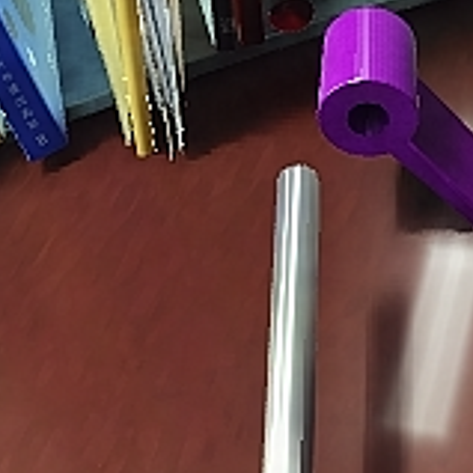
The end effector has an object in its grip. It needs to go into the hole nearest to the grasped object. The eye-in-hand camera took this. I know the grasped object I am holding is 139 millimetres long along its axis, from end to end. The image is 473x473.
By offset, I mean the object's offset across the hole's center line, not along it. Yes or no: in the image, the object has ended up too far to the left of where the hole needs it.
Yes
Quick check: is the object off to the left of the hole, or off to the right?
It's off to the left.
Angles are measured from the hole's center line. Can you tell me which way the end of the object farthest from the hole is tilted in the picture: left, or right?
Right
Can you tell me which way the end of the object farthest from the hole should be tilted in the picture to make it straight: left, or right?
Left
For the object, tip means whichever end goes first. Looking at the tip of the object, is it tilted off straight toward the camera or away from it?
Toward
